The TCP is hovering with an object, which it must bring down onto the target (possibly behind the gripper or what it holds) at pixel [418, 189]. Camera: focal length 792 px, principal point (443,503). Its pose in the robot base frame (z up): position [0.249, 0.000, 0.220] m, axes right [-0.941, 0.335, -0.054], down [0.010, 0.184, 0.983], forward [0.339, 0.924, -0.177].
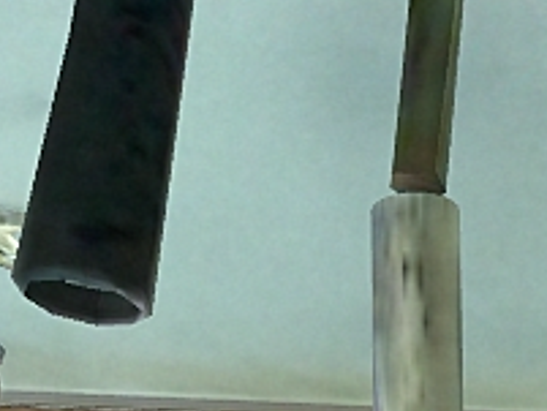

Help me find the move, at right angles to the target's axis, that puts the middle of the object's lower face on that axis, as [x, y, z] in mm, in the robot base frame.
[1.3, 3.5, 0.0]
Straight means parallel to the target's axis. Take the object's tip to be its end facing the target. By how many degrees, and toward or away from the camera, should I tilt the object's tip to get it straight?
6 degrees, away from the camera.
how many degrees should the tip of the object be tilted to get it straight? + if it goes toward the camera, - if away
-6°
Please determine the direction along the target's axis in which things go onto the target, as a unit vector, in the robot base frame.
[0.00, 0.00, -1.00]
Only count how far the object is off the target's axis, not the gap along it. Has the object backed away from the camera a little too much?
No
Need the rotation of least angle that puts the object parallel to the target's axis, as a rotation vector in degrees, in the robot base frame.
[8, 1, 0]
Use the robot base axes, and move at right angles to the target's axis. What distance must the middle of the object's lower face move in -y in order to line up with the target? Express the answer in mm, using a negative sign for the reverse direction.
-4
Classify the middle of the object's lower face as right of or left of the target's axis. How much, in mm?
0 mm
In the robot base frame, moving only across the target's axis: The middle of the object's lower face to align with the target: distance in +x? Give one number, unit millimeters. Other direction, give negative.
+1
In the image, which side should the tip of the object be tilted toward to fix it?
Right
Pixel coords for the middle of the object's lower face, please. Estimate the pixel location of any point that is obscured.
(415,212)
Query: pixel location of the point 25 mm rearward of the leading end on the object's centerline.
(418,389)
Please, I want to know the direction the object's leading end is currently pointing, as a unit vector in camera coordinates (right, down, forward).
[-0.02, -1.00, 0.06]
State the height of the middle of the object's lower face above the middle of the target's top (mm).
6 mm
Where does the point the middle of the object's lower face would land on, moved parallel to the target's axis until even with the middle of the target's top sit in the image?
(418,174)
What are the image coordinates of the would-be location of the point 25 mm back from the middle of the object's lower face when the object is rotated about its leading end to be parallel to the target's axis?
(404,383)
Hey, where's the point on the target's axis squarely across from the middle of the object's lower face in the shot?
(416,226)
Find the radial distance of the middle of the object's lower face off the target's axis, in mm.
4 mm
